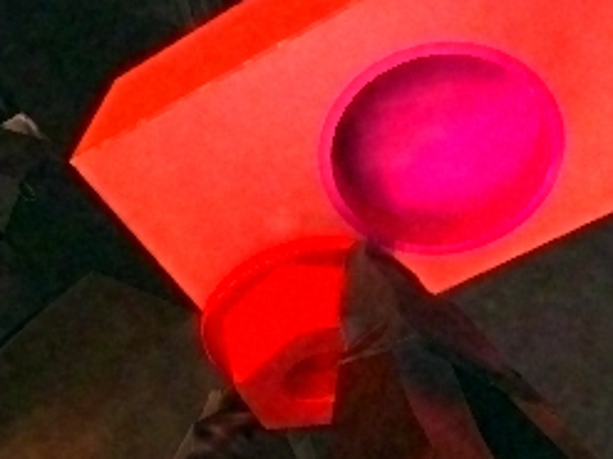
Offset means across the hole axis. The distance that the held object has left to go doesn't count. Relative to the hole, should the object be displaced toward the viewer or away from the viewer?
Toward the viewer
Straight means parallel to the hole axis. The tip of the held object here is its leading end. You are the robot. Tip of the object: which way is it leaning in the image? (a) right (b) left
b
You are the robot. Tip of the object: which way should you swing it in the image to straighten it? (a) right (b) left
a
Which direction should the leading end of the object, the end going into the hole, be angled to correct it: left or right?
right
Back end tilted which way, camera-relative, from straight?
Away from the camera.
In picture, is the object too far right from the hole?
No
